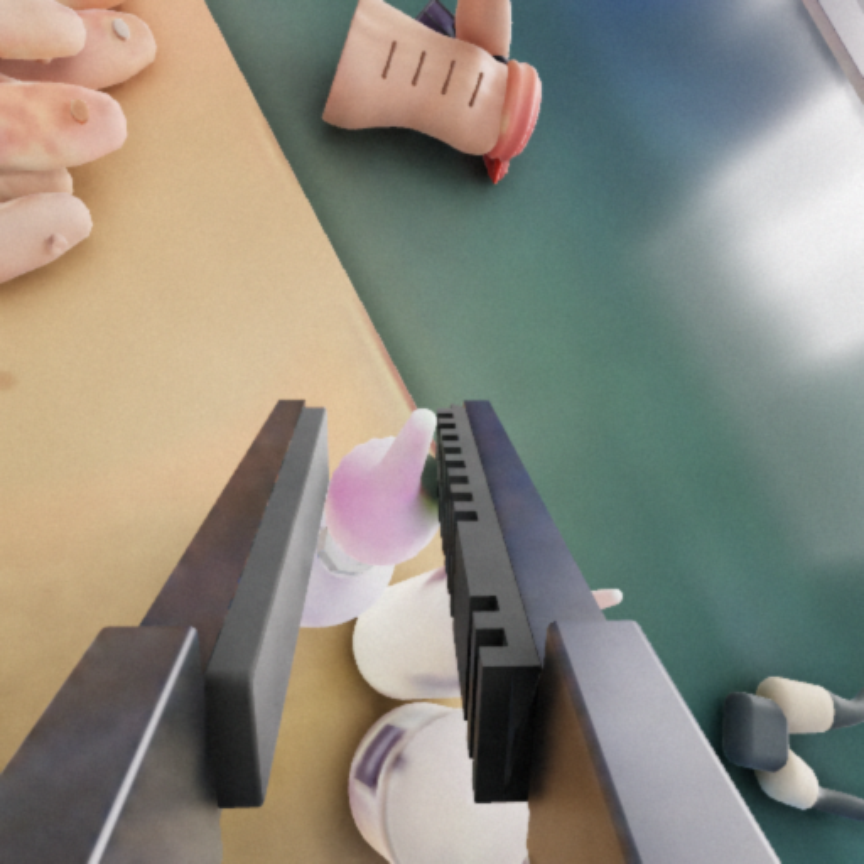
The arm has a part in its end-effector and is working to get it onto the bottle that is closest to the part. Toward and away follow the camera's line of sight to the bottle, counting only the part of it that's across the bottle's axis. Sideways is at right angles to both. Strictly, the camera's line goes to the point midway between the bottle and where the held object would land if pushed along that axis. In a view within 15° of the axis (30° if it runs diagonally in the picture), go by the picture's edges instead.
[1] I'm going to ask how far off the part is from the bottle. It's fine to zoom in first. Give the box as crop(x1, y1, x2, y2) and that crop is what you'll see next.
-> crop(240, 200, 700, 660)
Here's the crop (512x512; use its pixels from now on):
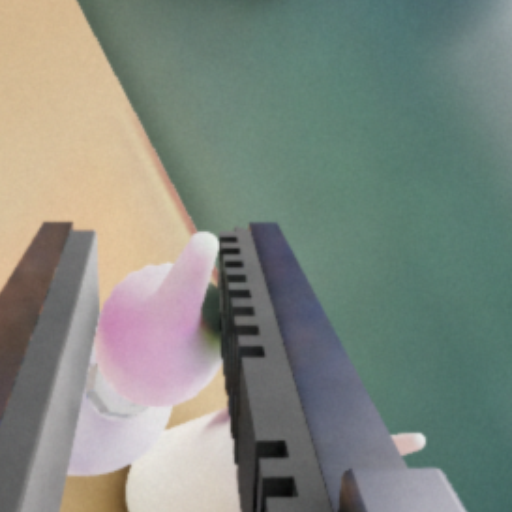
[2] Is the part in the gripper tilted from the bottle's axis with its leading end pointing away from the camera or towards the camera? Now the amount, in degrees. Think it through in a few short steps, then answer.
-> Leading end at (156, 346)
30 mm back along its center line: (191, 261)
If it were straight, that would be at (251, 297)
The difference has a component of 35.4 px towards the camera
At about 9.09 px/mm, that's 35.4 / 9.09 = 3.9 mm
Its tail end leans asin(3.9 / 30) = 7° that way, so its leading end points away from the camera
So: 7° away
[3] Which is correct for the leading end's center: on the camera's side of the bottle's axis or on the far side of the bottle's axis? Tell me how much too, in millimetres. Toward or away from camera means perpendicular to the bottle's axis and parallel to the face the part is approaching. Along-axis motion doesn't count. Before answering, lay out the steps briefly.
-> Leading end at (156, 346), bottle at (126, 381)
Gap along the axis ≈ 42.8 mm
Pushed straight on, it lands at (82, 385)
Its miss has a component of 42.5 px towards the camera
Scale that way ≈ 5.34 px/mm
Offset = 42.5 / 5.34 = 8.0 mm
So: 8.0 mm to the camera's side
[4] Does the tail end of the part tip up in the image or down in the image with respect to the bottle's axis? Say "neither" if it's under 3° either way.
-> Up
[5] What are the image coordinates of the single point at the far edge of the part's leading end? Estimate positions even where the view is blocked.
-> (209, 319)
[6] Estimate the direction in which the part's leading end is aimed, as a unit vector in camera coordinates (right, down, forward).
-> [-0.18, 0.38, 0.91]
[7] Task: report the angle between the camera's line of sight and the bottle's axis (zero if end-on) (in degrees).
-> 18
